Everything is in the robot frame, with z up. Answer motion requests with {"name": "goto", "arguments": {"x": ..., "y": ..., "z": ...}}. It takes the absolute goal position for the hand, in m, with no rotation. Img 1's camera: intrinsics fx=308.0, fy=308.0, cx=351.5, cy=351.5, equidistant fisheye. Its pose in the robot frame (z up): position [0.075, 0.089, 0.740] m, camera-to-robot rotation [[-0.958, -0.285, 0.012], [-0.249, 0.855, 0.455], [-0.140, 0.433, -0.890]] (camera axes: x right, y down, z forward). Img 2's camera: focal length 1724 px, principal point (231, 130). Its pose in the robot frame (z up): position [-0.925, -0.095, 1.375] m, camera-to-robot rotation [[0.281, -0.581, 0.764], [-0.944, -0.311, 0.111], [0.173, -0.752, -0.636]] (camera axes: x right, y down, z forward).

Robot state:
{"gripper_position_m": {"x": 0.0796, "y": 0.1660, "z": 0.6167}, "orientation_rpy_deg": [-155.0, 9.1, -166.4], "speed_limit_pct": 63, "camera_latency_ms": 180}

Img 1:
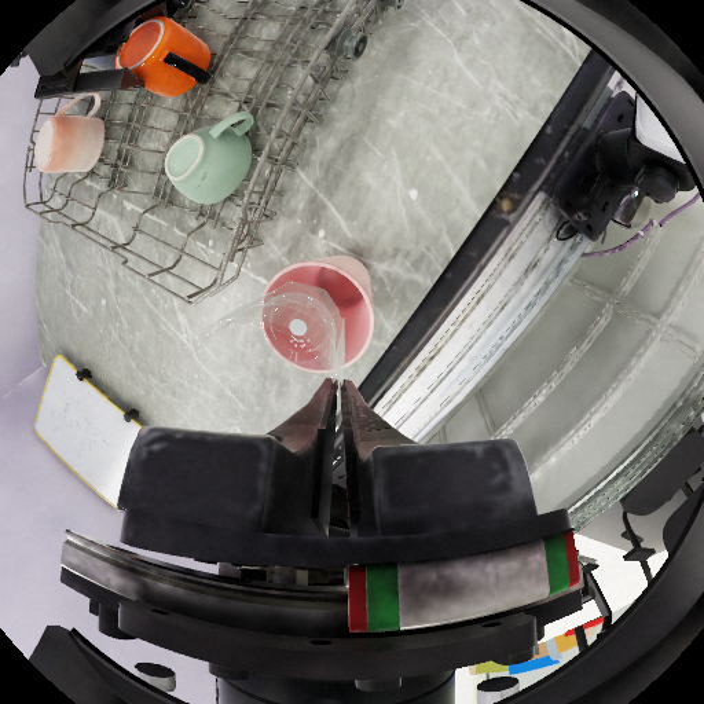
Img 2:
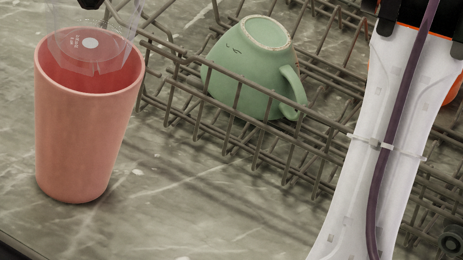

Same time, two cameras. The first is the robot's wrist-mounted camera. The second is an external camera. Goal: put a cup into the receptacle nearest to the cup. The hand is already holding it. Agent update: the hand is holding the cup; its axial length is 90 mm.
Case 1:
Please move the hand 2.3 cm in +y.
{"name": "goto", "arguments": {"x": 0.0796, "y": 0.1890, "z": 0.6167}}
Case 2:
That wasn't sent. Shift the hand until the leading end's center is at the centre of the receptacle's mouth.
{"name": "goto", "arguments": {"x": 0.0706, "y": 0.1619, "z": 0.6135}}
